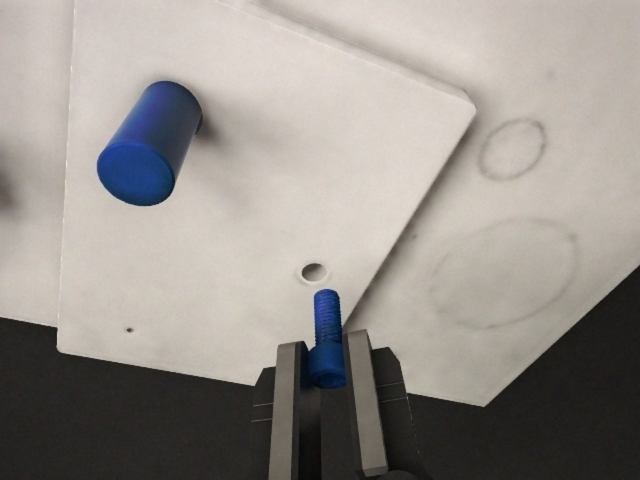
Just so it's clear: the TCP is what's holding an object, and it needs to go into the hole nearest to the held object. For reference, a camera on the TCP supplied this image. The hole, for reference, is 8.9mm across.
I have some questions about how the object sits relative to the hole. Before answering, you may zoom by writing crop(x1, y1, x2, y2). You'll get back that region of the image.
crop(240, 180, 460, 400)
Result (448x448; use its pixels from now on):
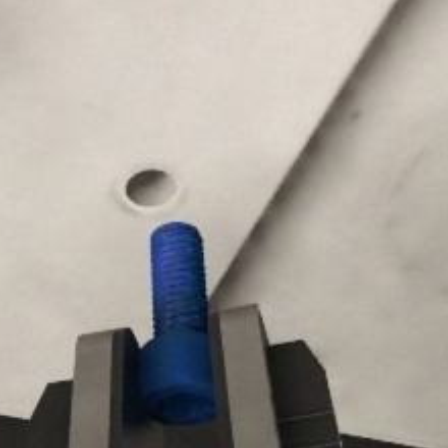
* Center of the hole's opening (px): [151, 189]
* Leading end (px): [176, 237]
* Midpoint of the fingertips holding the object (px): [185, 399]
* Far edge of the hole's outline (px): [152, 207]
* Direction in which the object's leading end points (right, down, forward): [-0.04, -0.73, 0.68]
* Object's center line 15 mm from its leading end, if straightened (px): [183, 313]

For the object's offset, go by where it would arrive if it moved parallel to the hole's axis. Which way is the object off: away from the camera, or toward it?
toward

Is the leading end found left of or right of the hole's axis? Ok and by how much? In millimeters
3.5 mm right

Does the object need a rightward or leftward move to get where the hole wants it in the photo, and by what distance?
Leftward, 3.5 mm

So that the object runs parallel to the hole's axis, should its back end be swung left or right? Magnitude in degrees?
1° right

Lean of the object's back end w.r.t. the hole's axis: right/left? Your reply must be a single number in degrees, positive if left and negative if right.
1

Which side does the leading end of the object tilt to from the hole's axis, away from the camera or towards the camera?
Towards

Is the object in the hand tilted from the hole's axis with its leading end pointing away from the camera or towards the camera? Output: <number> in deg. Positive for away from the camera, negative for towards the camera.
-8
